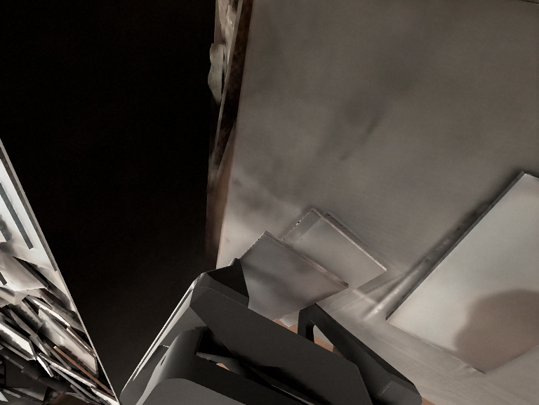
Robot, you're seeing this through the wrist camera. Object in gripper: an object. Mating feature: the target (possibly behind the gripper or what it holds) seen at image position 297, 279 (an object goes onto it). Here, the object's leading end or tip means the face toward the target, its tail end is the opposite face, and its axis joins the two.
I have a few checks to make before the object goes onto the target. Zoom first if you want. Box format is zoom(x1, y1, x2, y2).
zoom(170, 125, 450, 405)
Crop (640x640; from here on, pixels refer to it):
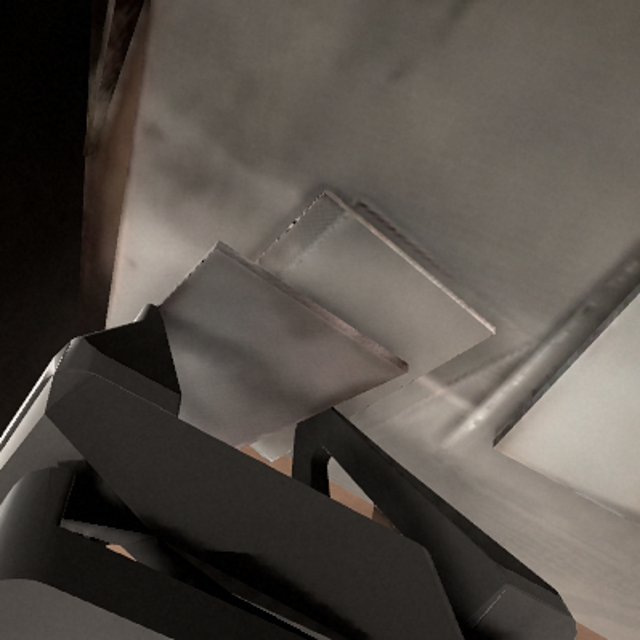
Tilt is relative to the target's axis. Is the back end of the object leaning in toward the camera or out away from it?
away
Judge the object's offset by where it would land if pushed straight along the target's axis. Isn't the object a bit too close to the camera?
No
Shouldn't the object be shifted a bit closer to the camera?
Yes
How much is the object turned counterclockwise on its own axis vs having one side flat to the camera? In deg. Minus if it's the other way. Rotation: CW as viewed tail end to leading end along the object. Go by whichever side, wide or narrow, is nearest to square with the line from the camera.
-19
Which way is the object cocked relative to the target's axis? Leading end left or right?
Left
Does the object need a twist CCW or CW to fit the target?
It needs a 2° twist CCW.
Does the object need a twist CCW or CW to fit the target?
It needs a 2° twist CCW.
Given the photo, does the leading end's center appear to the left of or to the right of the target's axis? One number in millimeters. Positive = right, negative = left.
-20
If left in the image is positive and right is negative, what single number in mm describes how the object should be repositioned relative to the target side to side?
-20 mm
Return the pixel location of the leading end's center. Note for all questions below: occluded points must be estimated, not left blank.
[213, 375]
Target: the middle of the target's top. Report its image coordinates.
[292, 352]
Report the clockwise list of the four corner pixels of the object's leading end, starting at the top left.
[218, 239], [408, 364], [210, 457], [83, 382]
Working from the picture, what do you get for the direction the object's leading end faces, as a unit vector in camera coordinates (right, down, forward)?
[0.30, -0.60, 0.74]
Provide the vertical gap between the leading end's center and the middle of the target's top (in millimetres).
19
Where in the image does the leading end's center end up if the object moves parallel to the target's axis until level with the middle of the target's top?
[236, 336]
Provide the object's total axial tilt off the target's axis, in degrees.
12
